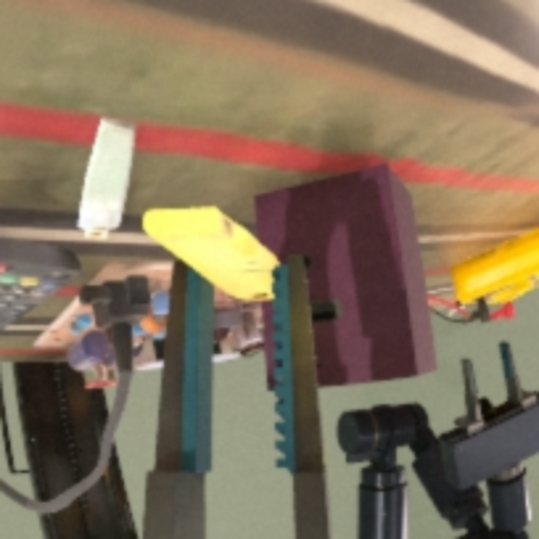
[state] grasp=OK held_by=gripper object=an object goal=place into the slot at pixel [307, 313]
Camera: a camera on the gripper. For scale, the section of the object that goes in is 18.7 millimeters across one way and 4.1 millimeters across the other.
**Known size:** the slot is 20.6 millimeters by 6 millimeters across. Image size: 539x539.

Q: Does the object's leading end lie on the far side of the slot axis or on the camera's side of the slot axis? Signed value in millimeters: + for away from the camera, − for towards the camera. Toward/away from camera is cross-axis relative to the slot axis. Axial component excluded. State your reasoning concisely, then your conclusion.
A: Leading end at [267, 293], slot at [307, 313]
Gap along the axis ≈ 19.9 mm
Pushed straight in, it lands at [292, 299]
Its miss has a component of 18.3 px away from the camera
Scale that way ≈ 2.63 px/mm
Offset = 18.3 / 2.63 = 7.0 mm
Final answer: 7.0
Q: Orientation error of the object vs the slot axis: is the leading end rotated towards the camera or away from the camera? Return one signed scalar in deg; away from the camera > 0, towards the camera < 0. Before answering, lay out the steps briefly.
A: Leading end at [267, 293]
50 mm back along its center line: [233, 264]
If it were straight, that would be at [174, 270]
The difference has a component of 50.3 px towards the camera
At about 3.51 px/mm, that's 50.3 / 3.51 = 14.3 mm
Its back end leans asin(14.3 / 50) = 17° that way, so its leading end points away from the camera
Final answer: 17
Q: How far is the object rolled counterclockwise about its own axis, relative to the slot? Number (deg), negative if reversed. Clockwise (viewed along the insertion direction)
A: -1
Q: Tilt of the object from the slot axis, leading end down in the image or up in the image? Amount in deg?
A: Down, 5°
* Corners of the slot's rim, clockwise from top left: [280, 309], [334, 301], [336, 318], [281, 325]
